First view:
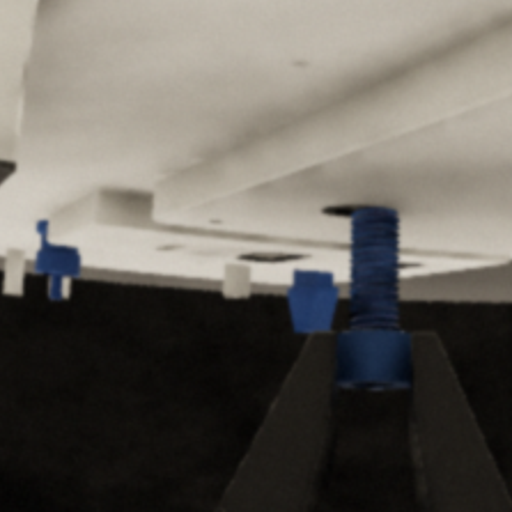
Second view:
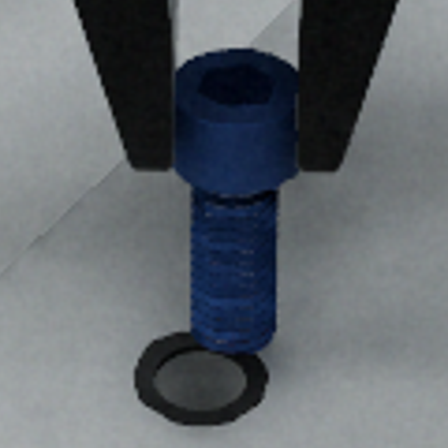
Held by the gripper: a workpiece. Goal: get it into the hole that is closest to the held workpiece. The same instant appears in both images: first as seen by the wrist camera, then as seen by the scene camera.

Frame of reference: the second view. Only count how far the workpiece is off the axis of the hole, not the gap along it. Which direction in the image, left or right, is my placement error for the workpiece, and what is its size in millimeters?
Right, 3.1 mm
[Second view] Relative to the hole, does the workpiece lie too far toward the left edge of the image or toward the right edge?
It lies too far toward the right edge.
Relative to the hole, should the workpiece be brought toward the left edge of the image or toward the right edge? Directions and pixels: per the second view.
It should be brought toward the left edge.
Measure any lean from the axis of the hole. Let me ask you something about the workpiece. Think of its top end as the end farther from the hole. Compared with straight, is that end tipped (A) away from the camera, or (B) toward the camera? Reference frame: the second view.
A
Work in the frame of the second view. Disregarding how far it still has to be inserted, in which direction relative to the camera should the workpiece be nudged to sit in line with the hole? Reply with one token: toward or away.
toward
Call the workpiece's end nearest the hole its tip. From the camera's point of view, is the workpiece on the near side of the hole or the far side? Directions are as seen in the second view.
The far side.
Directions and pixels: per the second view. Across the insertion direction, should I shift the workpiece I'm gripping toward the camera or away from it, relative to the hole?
I should shift it toward the camera.
